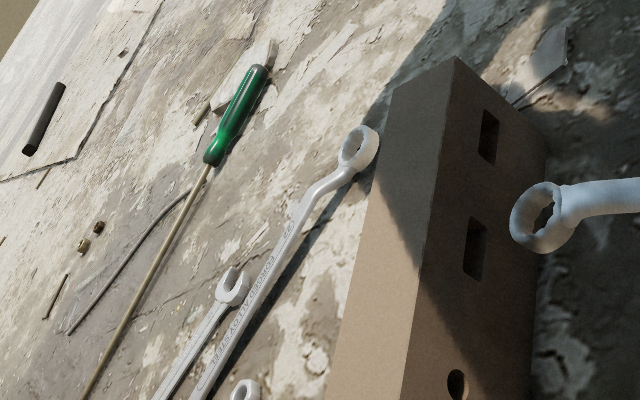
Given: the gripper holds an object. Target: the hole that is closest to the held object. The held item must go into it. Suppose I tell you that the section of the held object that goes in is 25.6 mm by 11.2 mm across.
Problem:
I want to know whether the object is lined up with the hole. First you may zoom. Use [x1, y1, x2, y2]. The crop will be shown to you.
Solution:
[370, 100, 640, 370]
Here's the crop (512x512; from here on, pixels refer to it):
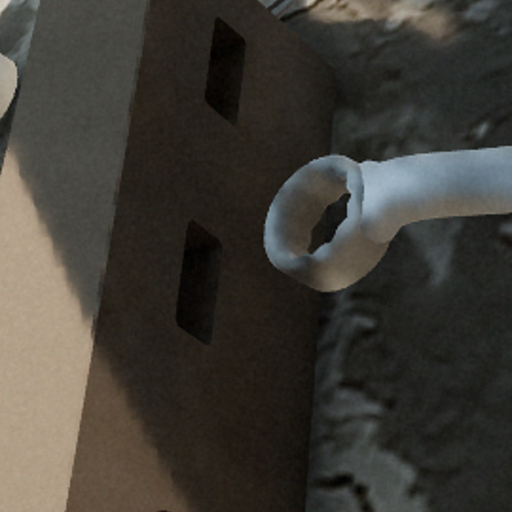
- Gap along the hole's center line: 20.9 mm
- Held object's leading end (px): (279, 246)
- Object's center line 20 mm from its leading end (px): (358, 209)
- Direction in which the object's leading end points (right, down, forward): [-0.56, 0.38, 0.73]
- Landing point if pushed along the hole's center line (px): (198, 270)
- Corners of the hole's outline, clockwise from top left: (188, 216), (223, 242), (210, 348), (174, 323)
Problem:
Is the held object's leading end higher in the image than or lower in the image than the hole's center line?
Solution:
Higher
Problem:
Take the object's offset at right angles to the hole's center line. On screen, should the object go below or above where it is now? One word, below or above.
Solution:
below
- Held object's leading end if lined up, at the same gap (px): (280, 258)
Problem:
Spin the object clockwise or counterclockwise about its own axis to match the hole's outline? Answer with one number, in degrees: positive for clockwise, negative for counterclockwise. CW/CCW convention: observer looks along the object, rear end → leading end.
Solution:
2
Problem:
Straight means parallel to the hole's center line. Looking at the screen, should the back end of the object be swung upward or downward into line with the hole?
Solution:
downward
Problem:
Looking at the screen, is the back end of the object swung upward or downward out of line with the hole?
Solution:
upward
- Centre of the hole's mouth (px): (199, 281)
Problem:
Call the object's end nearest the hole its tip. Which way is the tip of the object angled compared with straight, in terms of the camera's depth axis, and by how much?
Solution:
Away from the camera, 3°
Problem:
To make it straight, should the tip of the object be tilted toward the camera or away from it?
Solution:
The tip should be tilted 3° toward the camera.
